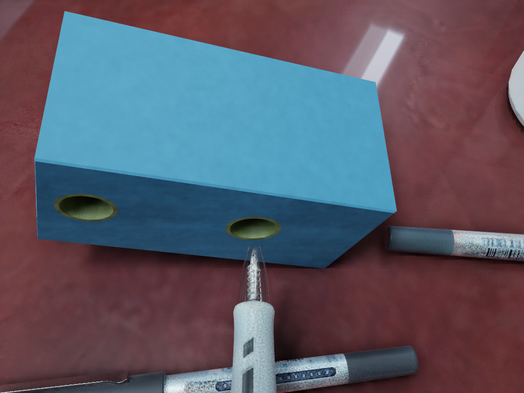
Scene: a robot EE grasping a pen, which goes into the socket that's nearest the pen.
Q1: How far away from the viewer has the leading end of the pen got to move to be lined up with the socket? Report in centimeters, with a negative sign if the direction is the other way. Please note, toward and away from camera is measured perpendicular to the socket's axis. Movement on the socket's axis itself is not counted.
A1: 0.53

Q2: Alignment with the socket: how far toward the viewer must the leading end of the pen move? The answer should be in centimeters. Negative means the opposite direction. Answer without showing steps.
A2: -0.53

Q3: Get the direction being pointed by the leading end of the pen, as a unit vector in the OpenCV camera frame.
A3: [-0.01, -0.88, 0.48]

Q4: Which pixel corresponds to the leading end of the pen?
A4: (254, 246)

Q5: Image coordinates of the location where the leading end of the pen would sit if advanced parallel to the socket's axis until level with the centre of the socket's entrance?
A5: (253, 221)

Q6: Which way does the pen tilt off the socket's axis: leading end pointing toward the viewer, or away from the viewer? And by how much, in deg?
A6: 1° away

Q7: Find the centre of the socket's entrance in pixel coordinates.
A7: (253, 228)

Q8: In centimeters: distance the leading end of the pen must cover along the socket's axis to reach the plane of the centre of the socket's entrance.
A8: 0.77 cm

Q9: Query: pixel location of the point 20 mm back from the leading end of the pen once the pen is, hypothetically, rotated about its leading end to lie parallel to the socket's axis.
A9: (255, 317)

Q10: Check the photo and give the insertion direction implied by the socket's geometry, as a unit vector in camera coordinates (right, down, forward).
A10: [-0.03, -0.88, 0.47]

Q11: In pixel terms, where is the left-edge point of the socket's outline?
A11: (229, 229)

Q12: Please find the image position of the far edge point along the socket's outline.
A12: (253, 238)

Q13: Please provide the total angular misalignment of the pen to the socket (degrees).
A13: 1

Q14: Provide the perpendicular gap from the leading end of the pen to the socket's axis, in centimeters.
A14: 0.53
